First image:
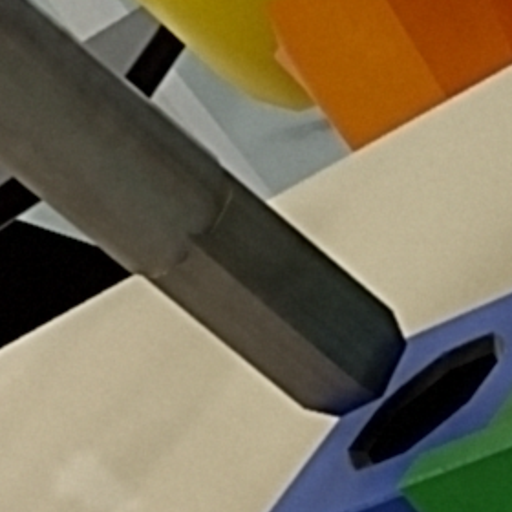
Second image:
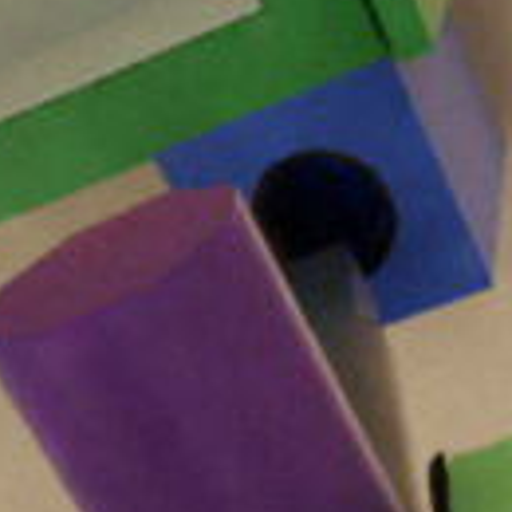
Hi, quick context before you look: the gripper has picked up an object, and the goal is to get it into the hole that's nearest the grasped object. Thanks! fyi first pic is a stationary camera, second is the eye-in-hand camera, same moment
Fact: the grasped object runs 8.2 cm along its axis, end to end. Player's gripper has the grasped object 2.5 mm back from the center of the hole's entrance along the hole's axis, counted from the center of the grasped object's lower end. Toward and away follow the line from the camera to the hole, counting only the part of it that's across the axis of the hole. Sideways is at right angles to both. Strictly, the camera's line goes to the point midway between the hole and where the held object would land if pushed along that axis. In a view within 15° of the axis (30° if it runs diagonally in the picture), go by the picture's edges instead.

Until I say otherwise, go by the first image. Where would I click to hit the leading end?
[374, 382]

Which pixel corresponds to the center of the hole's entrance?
[425, 400]

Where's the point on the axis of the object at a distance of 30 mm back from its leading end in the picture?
[99, 151]

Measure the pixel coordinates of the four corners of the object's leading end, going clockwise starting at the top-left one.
[365, 363], [415, 337], [385, 401], [334, 426]

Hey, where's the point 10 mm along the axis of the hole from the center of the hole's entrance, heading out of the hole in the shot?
[347, 308]

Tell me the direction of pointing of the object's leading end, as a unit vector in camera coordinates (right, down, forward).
[0.73, 0.59, 0.34]

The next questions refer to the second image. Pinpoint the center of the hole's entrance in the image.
[322, 220]

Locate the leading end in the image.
[325, 277]

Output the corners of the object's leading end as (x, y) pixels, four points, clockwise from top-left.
[282, 263], [341, 236], [368, 291], [310, 317]

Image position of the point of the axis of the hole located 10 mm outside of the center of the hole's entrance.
[308, 255]

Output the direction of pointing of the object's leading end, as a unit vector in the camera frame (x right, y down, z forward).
[-0.07, -0.38, 0.92]

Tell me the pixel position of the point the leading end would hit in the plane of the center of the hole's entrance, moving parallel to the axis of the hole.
[329, 268]

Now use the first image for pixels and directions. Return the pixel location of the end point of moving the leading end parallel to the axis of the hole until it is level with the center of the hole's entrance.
[393, 404]

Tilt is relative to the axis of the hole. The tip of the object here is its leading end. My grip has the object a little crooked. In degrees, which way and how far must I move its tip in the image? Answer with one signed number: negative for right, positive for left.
9°

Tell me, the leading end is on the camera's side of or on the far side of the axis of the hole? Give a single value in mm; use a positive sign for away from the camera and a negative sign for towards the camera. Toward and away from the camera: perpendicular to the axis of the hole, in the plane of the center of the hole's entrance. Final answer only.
5

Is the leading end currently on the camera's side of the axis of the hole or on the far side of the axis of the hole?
far side

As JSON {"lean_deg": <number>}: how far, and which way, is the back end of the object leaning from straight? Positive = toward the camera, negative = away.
{"lean_deg": 4}

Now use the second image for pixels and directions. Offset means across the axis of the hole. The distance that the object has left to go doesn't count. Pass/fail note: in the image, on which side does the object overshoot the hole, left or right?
Right

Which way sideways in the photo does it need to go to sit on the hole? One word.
left
